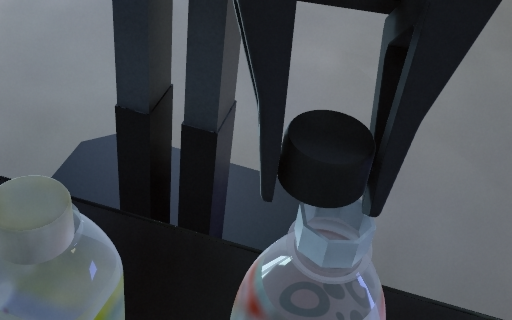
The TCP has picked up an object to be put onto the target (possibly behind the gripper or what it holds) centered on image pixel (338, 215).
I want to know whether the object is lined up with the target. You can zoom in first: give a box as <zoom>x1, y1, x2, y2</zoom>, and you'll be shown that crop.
<zoom>210, 80, 440, 310</zoom>
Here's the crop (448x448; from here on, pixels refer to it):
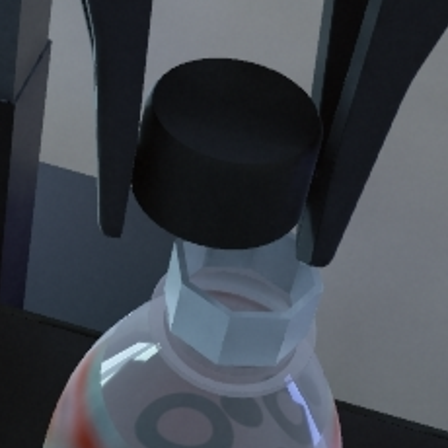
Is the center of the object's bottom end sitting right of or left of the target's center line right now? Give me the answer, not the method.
left
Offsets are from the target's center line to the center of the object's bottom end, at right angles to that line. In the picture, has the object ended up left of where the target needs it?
Yes
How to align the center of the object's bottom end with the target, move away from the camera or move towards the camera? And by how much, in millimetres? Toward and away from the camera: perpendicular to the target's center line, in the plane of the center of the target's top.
towards, 0.3 mm
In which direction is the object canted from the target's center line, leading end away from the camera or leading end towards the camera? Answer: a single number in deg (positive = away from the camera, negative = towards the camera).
-4
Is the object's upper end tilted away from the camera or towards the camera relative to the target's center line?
away
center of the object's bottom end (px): [217, 185]
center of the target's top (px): [249, 263]
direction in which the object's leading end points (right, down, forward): [-0.12, 0.79, 0.60]
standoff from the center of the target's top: 15.6 mm
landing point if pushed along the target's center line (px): [202, 249]
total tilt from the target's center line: 4 degrees
